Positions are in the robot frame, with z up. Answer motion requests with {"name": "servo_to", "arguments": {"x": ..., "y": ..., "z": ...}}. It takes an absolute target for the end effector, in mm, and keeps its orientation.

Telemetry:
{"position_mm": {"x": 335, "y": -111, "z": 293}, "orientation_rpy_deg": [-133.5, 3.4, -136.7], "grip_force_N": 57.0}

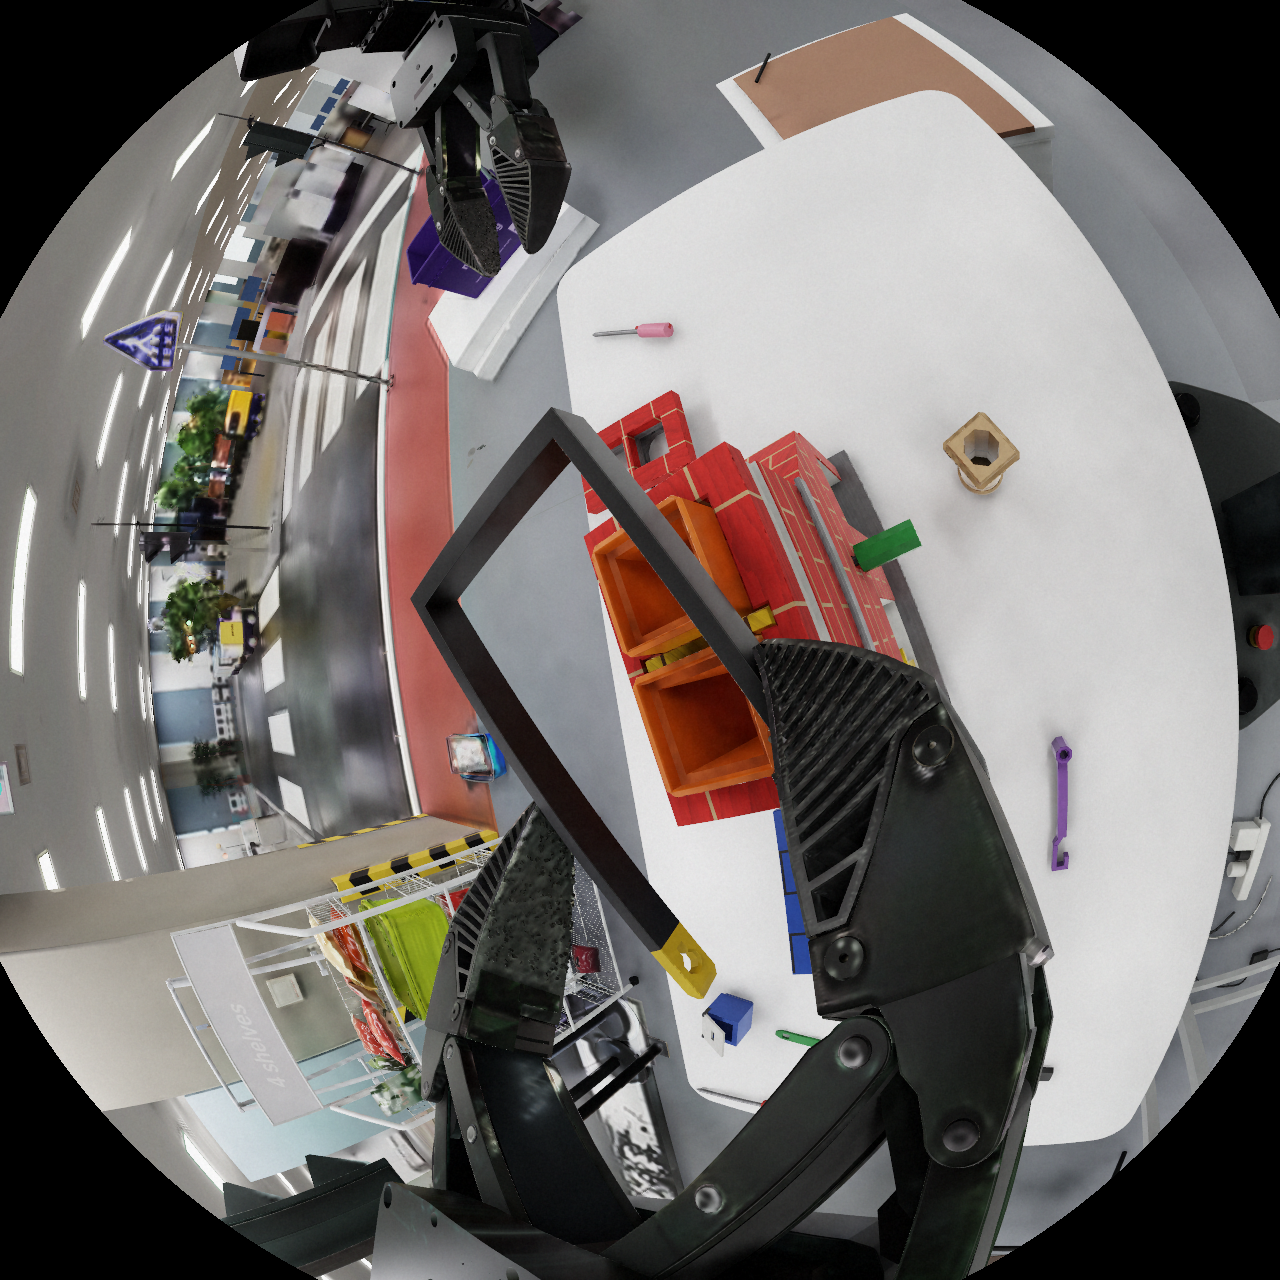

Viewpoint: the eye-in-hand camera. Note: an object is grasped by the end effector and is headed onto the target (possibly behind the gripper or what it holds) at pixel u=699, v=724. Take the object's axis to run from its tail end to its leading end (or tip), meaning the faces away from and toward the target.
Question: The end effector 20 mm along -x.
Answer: {"name": "servo_to", "arguments": {"x": 315, "y": -111, "z": 293}}
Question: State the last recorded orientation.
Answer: [-133.5, 3.4, -136.7]
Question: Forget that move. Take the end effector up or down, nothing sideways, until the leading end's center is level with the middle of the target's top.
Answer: {"name": "servo_to", "arguments": {"x": 335, "y": -111, "z": 267}}
